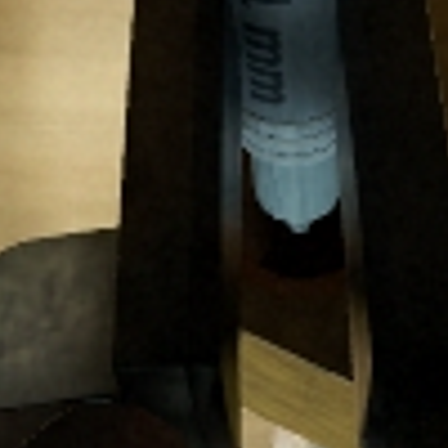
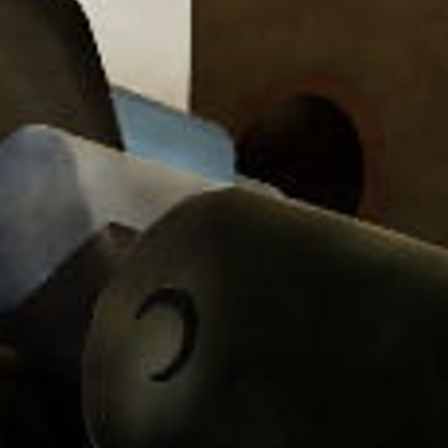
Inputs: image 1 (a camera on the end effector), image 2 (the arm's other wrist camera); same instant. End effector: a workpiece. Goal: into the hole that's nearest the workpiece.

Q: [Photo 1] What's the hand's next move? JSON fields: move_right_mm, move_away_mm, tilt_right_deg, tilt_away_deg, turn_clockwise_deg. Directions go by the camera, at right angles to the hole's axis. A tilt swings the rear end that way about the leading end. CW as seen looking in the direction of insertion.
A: {"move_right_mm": 0.2, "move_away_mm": 2.9, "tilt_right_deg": 0, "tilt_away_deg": -5, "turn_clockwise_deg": 0}
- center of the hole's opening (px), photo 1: (301, 209)
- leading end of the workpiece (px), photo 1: (300, 226)
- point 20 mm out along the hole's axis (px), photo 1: (296, 129)
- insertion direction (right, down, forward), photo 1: [0.07, 0.55, 0.83]
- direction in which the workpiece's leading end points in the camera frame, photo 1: [0.08, 0.63, 0.77]
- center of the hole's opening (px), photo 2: (291, 185)
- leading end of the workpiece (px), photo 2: (281, 207)
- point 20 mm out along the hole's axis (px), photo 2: (114, 132)
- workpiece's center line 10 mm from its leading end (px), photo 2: (190, 173)
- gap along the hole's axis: 3 mm
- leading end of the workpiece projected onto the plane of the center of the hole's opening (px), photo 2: (302, 213)
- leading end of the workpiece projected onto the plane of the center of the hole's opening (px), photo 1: (301, 234)
